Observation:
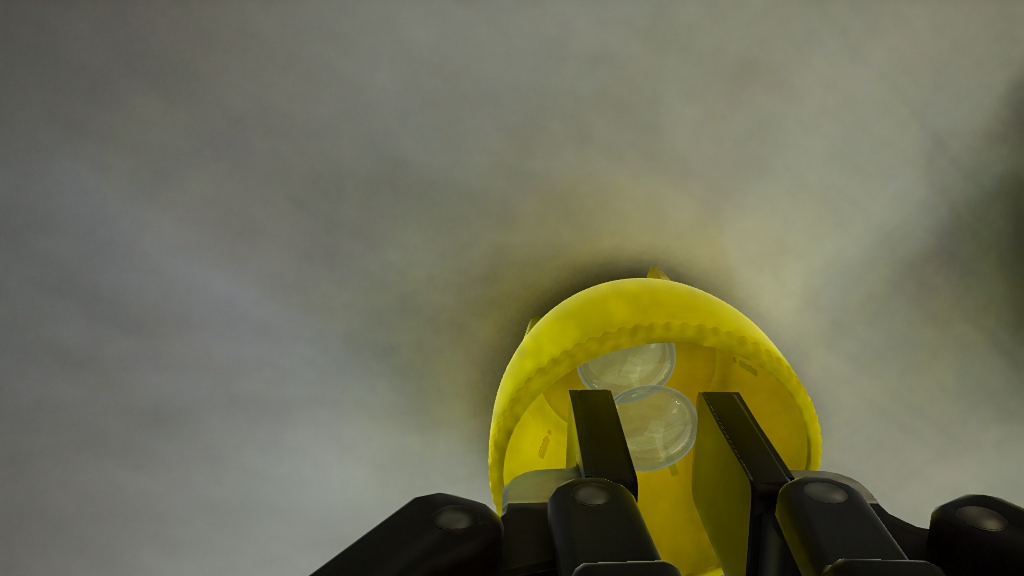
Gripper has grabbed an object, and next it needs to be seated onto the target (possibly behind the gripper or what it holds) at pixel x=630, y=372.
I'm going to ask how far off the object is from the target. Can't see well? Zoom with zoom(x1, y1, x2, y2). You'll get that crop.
zoom(550, 320, 720, 490)
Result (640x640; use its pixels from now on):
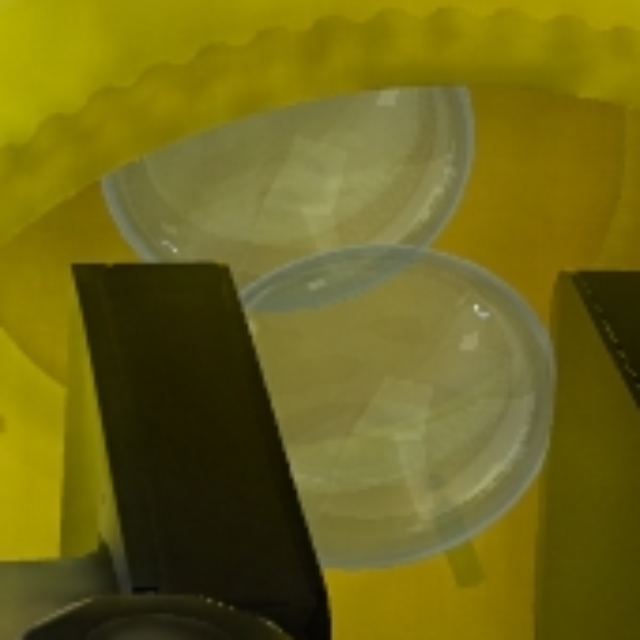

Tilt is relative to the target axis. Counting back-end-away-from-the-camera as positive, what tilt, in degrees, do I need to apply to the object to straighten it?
-9 degrees

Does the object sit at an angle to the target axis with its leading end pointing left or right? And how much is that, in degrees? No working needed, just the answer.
Right, 4 deg

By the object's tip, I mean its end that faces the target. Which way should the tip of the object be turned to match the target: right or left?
Left

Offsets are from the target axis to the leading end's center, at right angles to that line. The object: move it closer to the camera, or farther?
Closer
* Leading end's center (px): (357, 370)
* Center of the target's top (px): (301, 199)
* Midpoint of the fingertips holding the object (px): (369, 458)
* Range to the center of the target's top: 18.4 cm
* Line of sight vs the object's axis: 47 deg
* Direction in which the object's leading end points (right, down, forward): [-0.02, -0.62, 0.79]

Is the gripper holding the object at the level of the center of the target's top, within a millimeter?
No
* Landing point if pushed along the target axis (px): (320, 235)
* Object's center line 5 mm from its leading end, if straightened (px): (375, 433)
